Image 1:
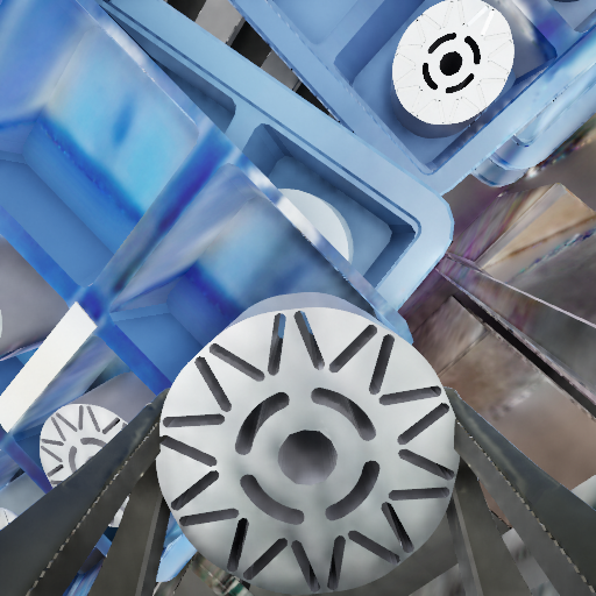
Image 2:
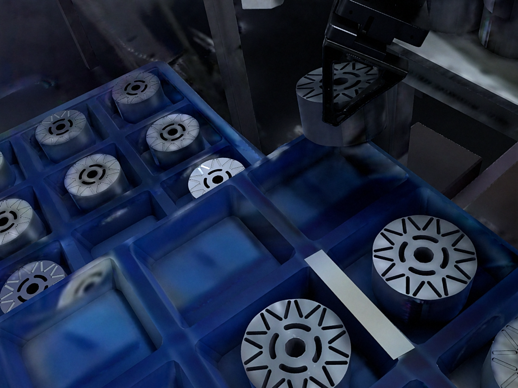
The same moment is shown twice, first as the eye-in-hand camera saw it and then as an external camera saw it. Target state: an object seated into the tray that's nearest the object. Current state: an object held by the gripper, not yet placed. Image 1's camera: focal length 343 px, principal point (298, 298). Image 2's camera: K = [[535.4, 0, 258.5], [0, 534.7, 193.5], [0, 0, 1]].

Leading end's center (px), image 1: (304, 394)
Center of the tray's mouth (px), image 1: (242, 326)
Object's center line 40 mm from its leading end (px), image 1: (307, 456)
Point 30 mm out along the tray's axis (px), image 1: (211, 349)
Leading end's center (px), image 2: (344, 123)
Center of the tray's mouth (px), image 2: (325, 175)
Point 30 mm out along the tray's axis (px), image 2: (323, 151)
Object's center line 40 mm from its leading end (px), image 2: (340, 81)
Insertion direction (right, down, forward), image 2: [0.14, 0.64, 0.75]
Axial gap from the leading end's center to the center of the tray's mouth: 29.4 mm
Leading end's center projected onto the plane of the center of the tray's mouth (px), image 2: (345, 147)
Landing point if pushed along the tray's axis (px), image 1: (318, 363)

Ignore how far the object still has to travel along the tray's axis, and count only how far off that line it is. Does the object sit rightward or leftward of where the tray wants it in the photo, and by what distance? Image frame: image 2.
Rightward, 18.9 mm

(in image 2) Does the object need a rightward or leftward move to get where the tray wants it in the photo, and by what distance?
Leftward, 18.9 mm

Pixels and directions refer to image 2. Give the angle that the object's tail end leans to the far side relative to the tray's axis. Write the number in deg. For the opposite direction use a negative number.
13

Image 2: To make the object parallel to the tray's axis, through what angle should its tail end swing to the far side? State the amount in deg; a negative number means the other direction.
-13

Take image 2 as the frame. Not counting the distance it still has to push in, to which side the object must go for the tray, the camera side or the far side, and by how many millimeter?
To the camera side, 33.5 mm.

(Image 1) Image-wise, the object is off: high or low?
Low

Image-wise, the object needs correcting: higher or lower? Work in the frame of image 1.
Higher
